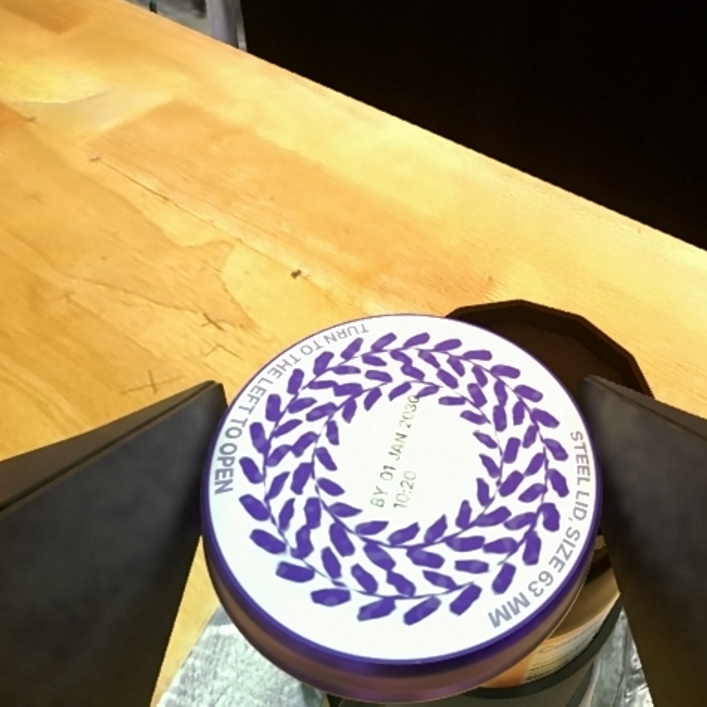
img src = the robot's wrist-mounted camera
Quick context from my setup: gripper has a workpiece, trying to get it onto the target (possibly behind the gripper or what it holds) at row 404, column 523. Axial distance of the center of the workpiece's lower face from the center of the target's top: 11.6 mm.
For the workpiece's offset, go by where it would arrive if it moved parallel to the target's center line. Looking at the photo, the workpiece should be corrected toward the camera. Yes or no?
No
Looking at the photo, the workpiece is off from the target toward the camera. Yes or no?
Yes
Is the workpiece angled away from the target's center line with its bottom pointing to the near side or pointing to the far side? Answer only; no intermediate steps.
near side
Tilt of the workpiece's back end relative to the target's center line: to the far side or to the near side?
far side
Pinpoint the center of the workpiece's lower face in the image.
[406, 480]
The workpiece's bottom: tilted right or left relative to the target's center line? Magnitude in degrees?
0°
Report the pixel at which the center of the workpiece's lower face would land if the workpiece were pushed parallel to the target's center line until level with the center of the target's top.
[406, 510]
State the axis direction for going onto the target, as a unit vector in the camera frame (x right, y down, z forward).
[-0.08, 0.73, 0.68]
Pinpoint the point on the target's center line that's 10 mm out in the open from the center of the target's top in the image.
[530, 377]
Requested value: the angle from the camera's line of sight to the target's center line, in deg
33°
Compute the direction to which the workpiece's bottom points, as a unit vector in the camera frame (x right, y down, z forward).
[-0.10, 0.79, 0.60]
